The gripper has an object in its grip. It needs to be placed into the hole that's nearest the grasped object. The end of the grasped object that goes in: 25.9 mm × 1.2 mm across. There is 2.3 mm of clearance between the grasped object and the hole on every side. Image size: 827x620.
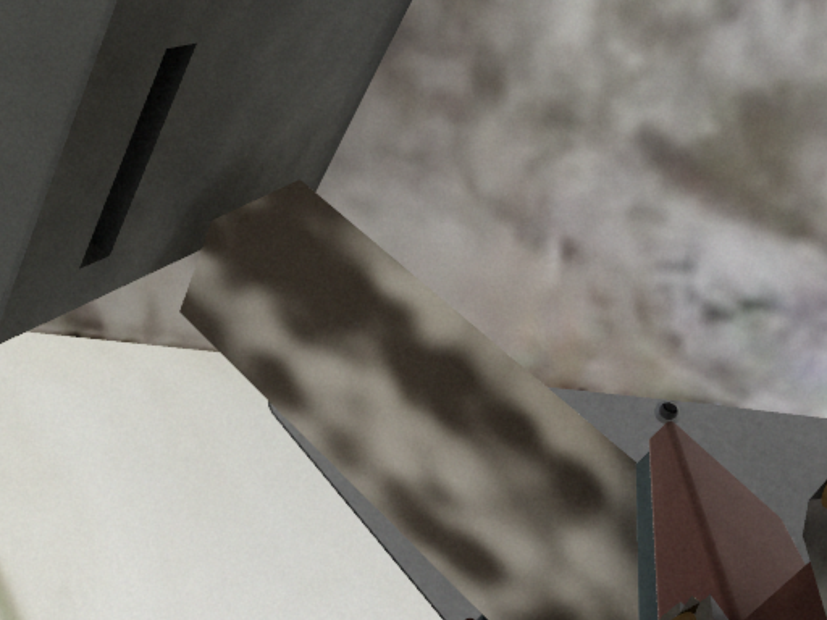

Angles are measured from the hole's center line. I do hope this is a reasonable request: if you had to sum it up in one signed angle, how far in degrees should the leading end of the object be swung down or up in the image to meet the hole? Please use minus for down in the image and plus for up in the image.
-7°
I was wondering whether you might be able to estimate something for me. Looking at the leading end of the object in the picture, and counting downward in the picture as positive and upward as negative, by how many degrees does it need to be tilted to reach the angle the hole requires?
+7°
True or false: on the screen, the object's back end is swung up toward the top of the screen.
False
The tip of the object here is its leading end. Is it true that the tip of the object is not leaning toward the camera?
No
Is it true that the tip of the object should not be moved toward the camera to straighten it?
Yes
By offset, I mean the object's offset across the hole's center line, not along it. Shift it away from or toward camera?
Toward
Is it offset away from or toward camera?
Away
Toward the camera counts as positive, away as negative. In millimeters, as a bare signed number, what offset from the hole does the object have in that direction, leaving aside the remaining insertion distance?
-20.8
